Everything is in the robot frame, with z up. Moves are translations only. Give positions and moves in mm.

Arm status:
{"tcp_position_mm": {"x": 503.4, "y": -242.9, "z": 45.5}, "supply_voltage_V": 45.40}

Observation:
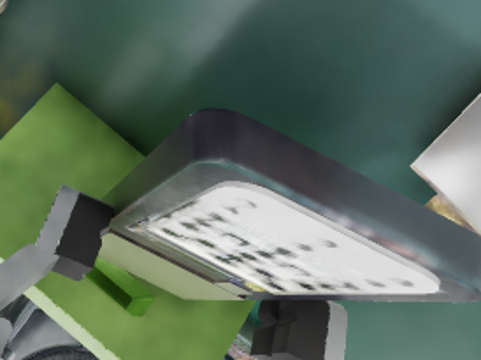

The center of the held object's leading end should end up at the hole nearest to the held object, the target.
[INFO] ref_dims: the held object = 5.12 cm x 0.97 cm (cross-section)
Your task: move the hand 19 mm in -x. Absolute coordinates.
{"x": 484.4, "y": -242.9, "z": 45.5}
